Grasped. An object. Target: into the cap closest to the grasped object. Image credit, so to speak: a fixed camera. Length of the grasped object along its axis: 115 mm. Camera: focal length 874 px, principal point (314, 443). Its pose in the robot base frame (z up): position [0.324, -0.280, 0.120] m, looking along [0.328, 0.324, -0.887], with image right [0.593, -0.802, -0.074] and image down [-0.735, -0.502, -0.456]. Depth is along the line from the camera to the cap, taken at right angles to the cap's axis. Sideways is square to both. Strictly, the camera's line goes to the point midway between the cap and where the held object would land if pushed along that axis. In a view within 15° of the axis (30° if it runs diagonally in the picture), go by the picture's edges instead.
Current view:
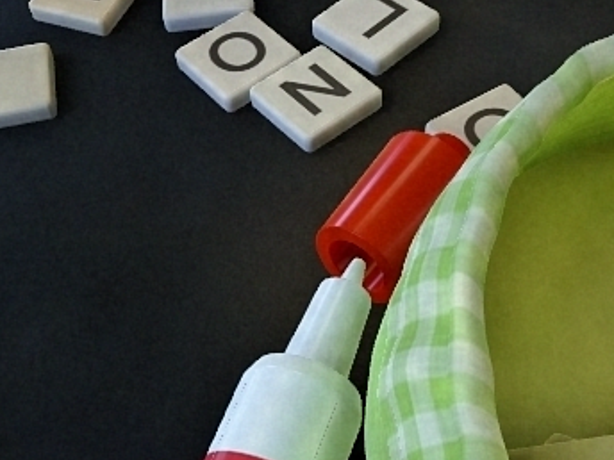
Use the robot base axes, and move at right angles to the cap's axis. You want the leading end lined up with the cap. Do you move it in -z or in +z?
-z
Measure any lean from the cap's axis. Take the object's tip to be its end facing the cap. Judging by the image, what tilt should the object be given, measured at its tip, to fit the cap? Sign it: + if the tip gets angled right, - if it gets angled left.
15°
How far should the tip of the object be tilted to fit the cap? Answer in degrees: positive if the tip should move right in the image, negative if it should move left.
+15°
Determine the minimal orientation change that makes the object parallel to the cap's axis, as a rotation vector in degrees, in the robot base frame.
[0, 2, -16]
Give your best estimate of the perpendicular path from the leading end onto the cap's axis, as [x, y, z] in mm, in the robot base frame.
[0.0, 3.0, -6.4]
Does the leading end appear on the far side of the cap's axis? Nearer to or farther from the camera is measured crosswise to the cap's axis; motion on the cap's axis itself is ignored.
No
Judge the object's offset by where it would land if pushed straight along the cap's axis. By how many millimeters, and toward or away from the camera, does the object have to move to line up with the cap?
7.1 mm away from the camera.
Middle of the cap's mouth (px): (356, 266)
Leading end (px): (359, 261)
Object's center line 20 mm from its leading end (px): (313, 371)
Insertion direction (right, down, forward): [0.59, -0.74, 0.33]
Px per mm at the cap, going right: 6.3
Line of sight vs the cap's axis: 60°
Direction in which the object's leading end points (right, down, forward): [0.35, -0.86, 0.37]
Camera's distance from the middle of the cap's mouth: 14.2 cm
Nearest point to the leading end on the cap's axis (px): (345, 279)
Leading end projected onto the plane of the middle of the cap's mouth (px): (371, 248)
